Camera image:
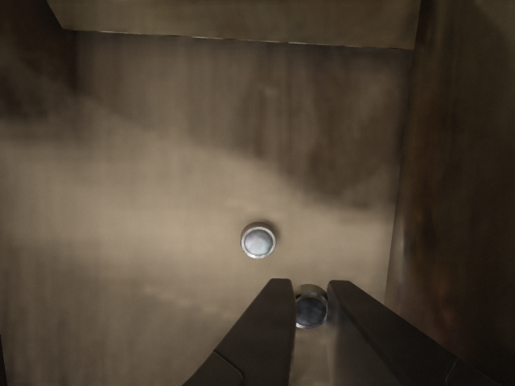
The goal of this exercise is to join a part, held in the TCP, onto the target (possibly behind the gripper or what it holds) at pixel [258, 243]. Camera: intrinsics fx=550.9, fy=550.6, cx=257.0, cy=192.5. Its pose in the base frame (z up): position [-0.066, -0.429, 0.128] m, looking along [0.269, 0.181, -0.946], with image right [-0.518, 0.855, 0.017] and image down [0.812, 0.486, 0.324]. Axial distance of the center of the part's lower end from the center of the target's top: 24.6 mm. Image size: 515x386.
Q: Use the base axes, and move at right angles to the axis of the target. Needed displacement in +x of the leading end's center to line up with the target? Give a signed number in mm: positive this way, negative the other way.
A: 3

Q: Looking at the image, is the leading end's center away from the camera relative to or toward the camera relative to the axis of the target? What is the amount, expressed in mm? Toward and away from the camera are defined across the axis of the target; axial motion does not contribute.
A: 3 mm away
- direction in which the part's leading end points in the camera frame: [-0.01, -0.33, 0.94]

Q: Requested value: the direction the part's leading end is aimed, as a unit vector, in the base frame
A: [-0.01, 0.00, -1.00]

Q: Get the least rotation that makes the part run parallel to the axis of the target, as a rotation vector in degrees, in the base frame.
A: [0, 0, 0]
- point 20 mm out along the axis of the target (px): [260, 283]
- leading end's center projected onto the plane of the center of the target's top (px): [296, 250]

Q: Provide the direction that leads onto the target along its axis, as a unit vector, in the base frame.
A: [0.00, 0.00, -1.00]
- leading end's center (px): [307, 302]

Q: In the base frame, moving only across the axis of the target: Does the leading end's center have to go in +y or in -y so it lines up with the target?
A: -y
